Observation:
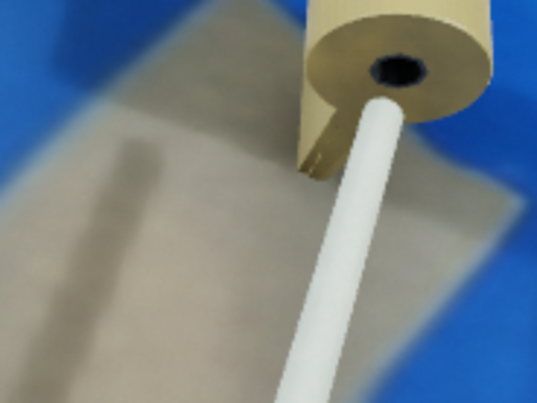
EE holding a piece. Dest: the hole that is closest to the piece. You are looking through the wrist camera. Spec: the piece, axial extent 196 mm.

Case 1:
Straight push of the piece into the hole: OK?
Not yet. Swing the piece's rear end 12° to the right and 5° further from the camera, pivoting on its leading end. Move the piece 2.1 mm to the right. Then slide it straight in.
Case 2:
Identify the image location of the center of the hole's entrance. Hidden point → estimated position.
(398, 71)
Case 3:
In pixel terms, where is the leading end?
(385, 107)
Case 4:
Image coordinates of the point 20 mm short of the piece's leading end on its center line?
(357, 205)
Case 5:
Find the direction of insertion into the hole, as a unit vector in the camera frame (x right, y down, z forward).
[0.05, -0.71, 0.70]
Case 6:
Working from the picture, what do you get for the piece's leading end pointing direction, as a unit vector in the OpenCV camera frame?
[0.26, -0.63, 0.73]
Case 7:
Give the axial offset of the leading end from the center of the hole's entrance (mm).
7.2
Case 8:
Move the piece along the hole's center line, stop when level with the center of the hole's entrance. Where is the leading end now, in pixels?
(385, 71)
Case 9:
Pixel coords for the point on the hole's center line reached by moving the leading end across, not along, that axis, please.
(398, 107)
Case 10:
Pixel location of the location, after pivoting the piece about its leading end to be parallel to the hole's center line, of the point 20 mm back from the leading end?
(384, 215)
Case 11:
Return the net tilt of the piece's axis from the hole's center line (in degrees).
13
